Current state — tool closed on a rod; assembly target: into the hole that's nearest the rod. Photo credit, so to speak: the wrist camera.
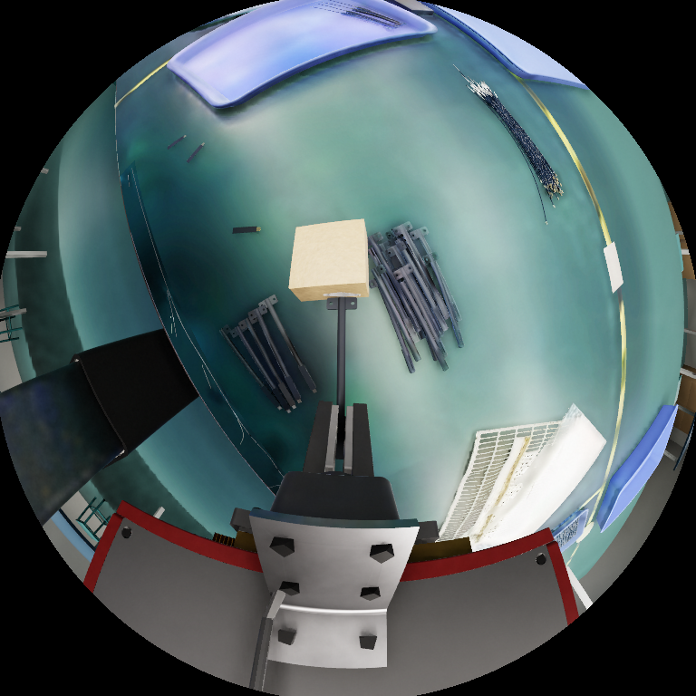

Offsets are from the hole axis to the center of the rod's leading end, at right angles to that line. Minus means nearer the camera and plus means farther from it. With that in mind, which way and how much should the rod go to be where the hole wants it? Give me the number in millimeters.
+3.6 mm
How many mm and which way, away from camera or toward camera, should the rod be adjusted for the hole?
3.6 mm away from the camera.
